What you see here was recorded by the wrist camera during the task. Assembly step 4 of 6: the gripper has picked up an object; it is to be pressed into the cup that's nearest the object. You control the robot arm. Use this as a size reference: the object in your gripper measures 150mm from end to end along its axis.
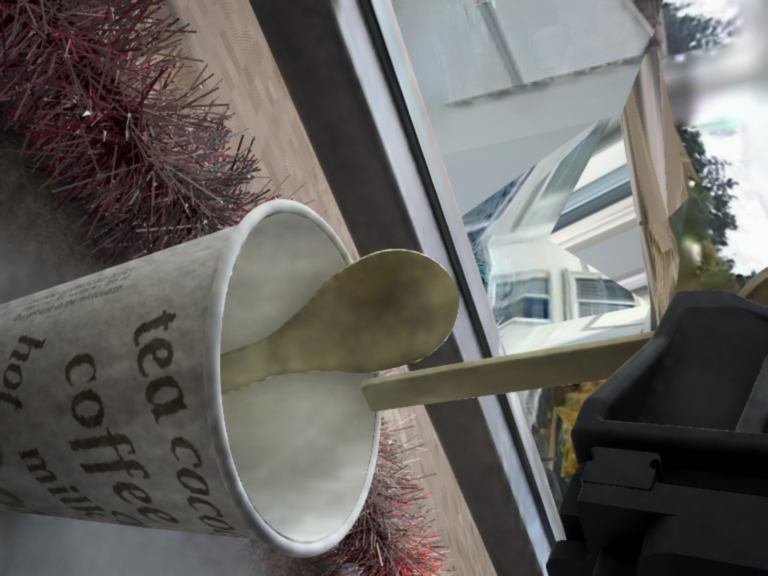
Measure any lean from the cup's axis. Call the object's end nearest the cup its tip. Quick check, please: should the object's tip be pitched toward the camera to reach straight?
No
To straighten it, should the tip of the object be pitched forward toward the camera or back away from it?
The tip should be pitched back away from the camera.
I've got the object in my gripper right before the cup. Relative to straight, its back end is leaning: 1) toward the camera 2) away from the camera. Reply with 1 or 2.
2
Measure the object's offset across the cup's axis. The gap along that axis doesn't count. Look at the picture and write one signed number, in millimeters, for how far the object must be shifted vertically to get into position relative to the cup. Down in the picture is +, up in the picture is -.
-8.3 mm
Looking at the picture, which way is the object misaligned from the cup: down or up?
Down
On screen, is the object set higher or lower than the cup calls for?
lower
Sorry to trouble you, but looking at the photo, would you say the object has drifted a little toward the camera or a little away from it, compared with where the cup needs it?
away
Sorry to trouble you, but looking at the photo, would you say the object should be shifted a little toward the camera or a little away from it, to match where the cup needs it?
toward
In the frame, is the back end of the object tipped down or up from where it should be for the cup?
up
